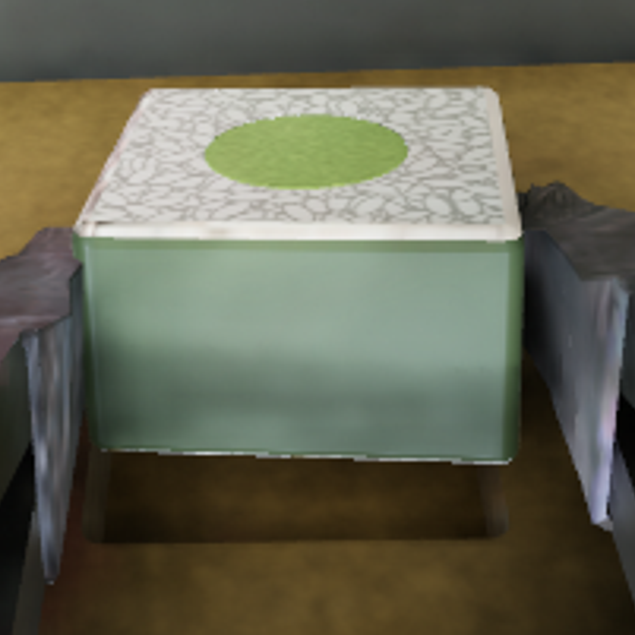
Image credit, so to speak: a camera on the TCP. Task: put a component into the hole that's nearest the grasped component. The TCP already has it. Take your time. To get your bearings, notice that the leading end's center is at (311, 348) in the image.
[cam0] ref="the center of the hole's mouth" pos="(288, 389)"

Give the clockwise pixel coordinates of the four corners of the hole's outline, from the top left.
(108, 268), (464, 258), (511, 538), (79, 545)
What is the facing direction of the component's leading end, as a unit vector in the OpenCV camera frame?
[0.05, 0.92, 0.39]
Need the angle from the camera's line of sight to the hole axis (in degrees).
45
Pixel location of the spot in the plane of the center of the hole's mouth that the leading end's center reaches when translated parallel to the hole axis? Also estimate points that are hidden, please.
(312, 388)
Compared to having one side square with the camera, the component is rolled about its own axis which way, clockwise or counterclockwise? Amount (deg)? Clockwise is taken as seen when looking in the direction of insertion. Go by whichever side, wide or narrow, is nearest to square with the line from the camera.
4° clockwise
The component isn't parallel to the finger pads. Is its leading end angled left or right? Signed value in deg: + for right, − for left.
0
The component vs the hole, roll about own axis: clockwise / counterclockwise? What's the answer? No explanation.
clockwise
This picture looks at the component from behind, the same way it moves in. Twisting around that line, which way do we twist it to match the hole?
Counterclockwise.
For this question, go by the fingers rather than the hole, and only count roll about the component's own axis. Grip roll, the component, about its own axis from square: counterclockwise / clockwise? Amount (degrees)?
7° clockwise
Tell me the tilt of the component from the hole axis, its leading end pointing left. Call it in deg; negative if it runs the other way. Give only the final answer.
0
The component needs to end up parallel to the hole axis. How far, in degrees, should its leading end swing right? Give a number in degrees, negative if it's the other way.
0
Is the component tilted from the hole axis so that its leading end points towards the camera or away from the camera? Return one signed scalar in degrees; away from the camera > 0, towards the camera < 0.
-12
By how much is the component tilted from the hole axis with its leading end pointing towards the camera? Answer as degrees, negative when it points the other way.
12
